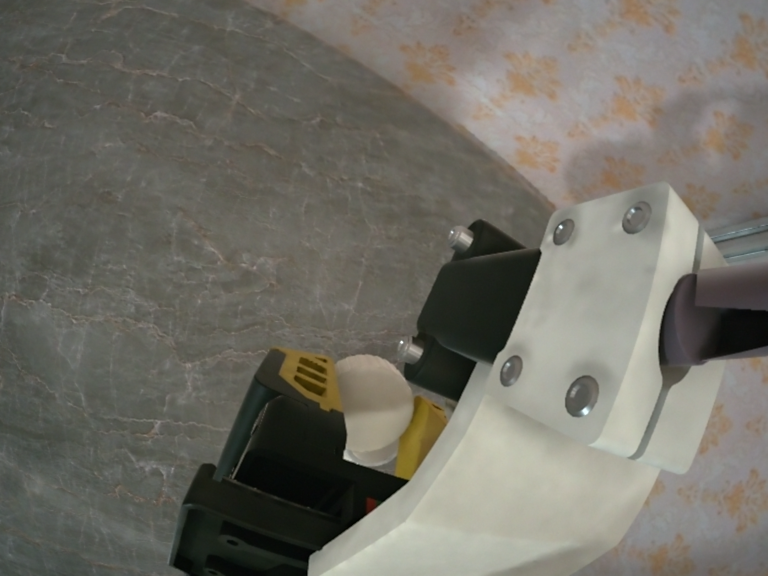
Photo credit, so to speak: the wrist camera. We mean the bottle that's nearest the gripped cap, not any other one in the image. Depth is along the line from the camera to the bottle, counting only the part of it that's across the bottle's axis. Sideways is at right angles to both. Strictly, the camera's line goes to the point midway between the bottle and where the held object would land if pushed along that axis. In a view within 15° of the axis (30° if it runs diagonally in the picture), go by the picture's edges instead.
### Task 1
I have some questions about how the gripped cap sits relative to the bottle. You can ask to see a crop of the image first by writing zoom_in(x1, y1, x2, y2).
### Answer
zoom_in(170, 260, 460, 550)
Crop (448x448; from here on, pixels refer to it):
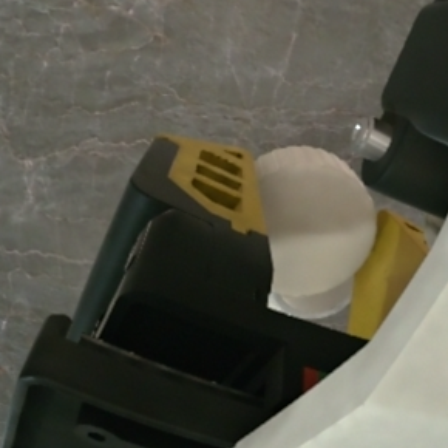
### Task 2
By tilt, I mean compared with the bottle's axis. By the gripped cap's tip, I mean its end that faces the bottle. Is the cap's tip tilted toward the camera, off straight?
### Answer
No.
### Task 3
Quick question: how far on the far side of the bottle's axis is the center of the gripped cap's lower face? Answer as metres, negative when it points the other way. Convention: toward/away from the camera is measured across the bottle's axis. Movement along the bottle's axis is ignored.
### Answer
-0.0196
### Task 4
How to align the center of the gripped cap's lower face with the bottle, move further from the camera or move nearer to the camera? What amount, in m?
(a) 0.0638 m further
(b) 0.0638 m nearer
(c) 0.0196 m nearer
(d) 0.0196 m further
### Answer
d
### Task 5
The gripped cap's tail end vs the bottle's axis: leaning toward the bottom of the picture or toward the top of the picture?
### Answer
Down
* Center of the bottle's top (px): (319, 268)
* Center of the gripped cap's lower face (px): (296, 212)
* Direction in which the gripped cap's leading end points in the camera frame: [-0.21, -0.12, 0.97]
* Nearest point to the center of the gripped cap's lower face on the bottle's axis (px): (331, 274)
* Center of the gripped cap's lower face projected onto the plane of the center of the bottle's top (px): (285, 208)
